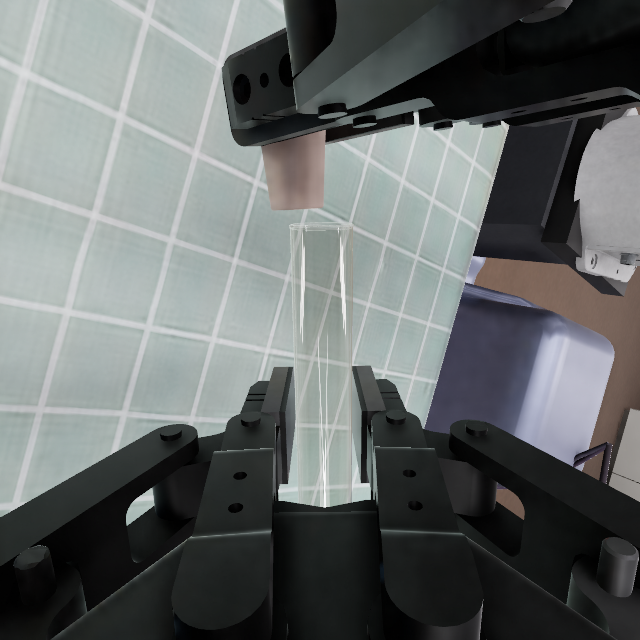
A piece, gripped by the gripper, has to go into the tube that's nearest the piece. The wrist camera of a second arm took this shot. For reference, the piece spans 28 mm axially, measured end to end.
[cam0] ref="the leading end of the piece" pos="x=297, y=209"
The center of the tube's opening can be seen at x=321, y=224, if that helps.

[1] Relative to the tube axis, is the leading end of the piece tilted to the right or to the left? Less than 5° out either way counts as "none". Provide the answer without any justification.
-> none
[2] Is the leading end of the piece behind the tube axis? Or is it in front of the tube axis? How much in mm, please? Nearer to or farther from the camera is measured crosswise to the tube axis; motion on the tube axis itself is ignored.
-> Hard to tell from this view: probably between 17.0 mm in front and 5.0 mm behind. I'd look again from closer, or from another side.
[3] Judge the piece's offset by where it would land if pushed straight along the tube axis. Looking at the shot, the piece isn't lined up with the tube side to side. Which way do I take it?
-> Right
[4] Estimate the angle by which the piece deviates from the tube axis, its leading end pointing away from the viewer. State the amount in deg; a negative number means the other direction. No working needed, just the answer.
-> -2
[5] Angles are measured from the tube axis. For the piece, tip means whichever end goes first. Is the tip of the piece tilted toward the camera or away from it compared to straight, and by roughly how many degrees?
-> Toward the camera, 2°
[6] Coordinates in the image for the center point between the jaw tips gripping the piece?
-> x=288, y=102
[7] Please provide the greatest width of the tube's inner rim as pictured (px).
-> 56 px
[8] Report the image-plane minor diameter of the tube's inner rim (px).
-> 3 px
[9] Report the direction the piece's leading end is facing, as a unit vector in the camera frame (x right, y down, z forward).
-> [0.06, 0.97, 0.23]
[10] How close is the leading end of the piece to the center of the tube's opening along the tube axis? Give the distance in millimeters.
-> 4.5 mm
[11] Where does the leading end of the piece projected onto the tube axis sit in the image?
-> x=321, y=208
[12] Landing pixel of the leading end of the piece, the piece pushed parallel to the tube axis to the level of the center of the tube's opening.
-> x=297, y=225
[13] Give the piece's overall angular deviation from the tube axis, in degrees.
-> 3°
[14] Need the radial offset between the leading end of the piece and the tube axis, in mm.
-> 7.6 mm
